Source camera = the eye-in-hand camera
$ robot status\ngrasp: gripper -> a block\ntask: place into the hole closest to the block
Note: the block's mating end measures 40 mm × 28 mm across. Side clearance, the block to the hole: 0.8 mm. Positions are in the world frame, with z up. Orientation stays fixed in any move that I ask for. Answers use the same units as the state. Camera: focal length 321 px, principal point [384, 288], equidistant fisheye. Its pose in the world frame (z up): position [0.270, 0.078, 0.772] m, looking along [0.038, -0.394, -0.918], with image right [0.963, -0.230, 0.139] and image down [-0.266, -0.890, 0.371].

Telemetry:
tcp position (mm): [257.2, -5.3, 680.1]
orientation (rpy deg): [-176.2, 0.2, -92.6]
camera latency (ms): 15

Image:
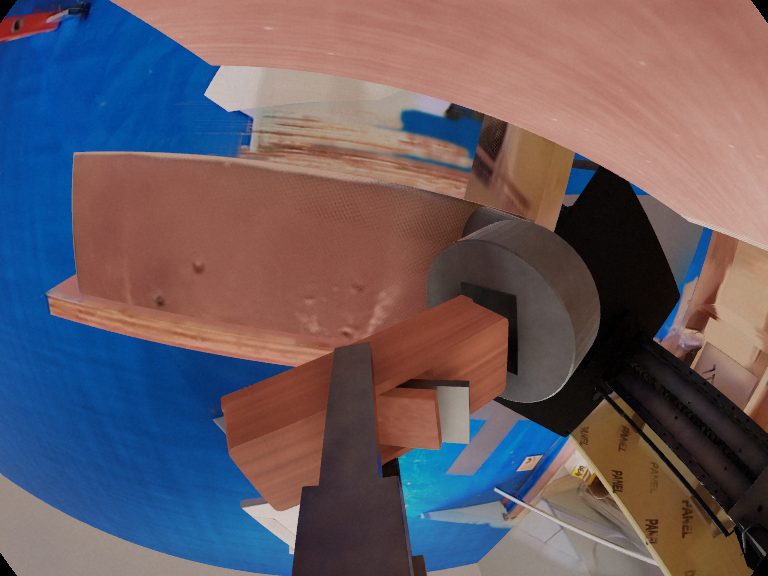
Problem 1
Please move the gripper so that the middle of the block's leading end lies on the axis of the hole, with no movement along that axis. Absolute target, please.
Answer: [257.1, -0.9, 679.9]
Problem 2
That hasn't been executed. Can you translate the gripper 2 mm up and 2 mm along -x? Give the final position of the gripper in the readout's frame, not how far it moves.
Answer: [255.2, -5.3, 682.1]
